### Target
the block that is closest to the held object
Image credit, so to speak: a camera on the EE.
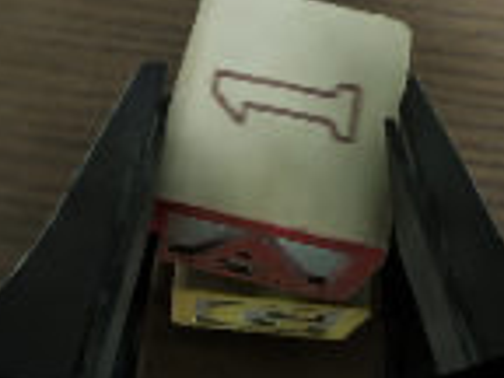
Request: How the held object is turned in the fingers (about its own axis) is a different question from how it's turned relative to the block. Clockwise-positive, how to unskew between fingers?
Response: -10°

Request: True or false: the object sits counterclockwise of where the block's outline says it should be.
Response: False.

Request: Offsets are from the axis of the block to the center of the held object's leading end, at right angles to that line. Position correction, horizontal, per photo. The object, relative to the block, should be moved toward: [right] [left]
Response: Right

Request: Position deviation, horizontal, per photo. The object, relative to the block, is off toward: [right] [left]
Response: Left

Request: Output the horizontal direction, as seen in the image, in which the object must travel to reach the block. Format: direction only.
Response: right
